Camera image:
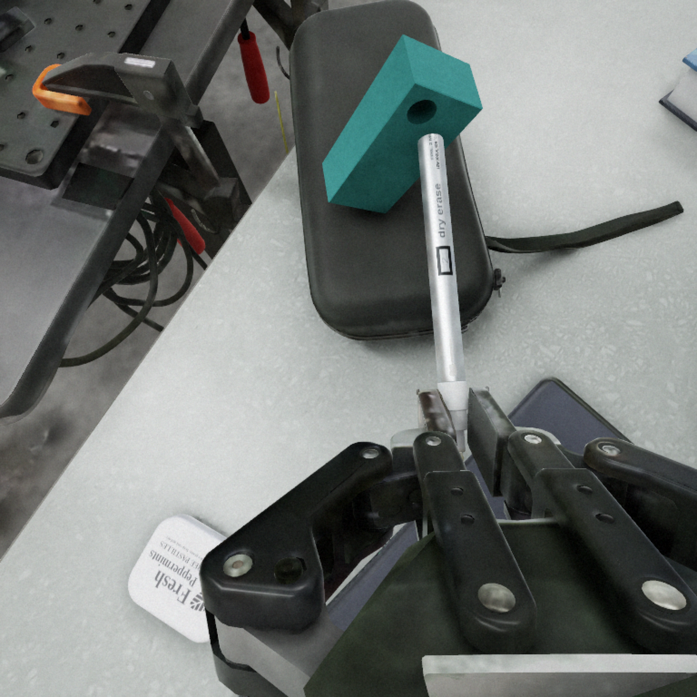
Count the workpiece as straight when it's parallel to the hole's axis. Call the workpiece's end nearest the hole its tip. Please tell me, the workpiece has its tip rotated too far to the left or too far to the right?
Too far to the right.
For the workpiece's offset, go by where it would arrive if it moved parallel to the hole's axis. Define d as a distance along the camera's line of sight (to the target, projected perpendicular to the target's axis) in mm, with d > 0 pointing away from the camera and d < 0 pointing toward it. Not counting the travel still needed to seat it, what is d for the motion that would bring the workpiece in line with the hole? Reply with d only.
-3
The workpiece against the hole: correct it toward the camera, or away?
toward the camera
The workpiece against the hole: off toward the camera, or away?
away
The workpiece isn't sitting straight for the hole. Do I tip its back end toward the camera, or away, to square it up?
Toward
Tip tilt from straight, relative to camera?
7.8° toward the camera.
